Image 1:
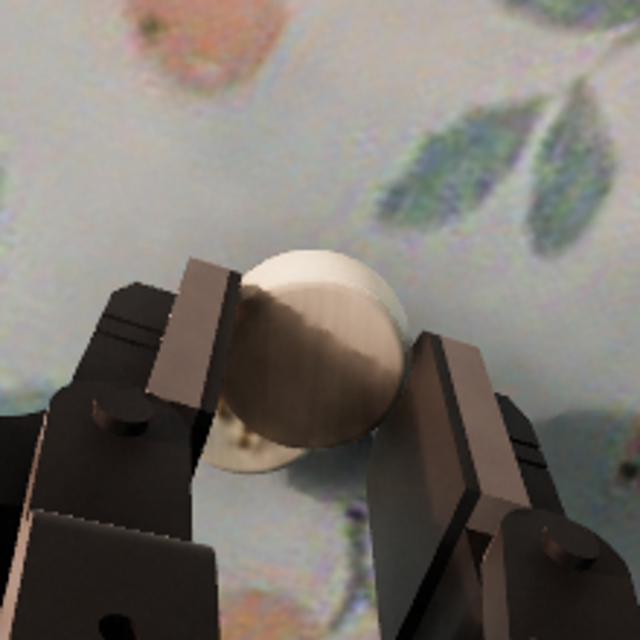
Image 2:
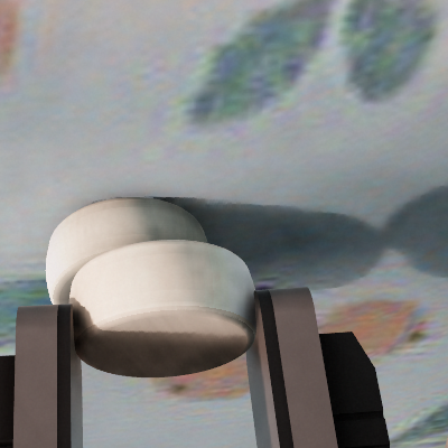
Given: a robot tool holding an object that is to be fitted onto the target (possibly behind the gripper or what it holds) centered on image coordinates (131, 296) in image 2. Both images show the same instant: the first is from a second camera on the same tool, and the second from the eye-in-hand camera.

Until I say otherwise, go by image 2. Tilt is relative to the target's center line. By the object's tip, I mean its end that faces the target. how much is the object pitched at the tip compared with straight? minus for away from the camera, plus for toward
+7°

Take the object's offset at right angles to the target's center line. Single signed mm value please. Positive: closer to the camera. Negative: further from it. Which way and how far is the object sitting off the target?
13.0

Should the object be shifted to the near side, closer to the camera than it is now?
No

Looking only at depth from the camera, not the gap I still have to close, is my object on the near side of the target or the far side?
It's on the near side.

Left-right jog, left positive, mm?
4.3 mm
